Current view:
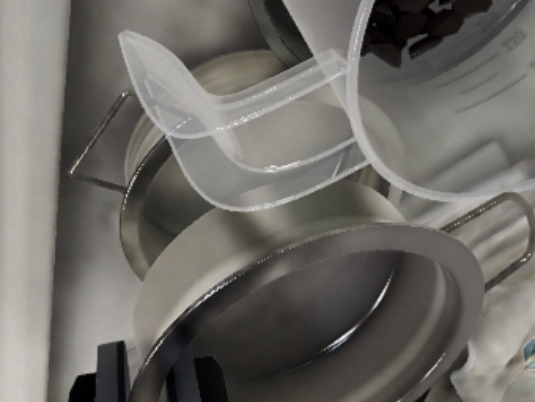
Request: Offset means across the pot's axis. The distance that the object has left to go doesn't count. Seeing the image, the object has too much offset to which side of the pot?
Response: The left
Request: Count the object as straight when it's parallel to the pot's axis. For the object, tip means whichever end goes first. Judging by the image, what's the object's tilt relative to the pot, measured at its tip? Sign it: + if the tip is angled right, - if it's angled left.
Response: -5°
